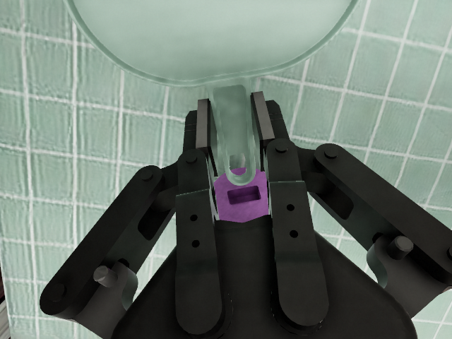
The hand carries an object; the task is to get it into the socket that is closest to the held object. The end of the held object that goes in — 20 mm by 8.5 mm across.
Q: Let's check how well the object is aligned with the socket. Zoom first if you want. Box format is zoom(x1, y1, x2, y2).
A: zoom(170, 100, 300, 230)
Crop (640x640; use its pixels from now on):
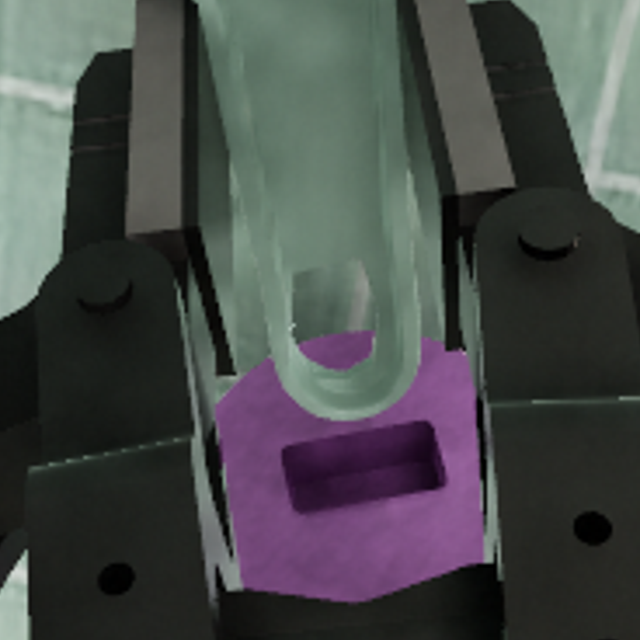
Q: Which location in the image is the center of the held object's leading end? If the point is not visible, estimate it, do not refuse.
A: (352, 402)
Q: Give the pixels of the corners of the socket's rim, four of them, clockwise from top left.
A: (279, 446), (431, 417), (450, 487), (291, 516)
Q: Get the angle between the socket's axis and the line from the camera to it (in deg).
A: 33.6 deg
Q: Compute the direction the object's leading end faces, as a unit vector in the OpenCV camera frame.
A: [0.14, 0.68, 0.72]
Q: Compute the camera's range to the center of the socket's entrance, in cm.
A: 20.2 cm
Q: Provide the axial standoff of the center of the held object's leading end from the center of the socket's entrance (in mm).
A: 16.7 mm
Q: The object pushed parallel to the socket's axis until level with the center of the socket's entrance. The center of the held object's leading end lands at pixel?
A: (361, 466)
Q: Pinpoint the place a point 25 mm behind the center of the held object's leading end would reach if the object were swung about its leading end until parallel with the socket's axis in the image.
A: (337, 289)
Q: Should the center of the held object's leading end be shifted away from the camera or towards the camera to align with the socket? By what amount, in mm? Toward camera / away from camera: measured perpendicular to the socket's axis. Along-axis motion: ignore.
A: 0.0 mm
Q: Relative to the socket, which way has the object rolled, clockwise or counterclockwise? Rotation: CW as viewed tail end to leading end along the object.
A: clockwise
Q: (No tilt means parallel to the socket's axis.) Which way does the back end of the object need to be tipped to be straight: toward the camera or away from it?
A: The back end needs to be tipped toward the camera.
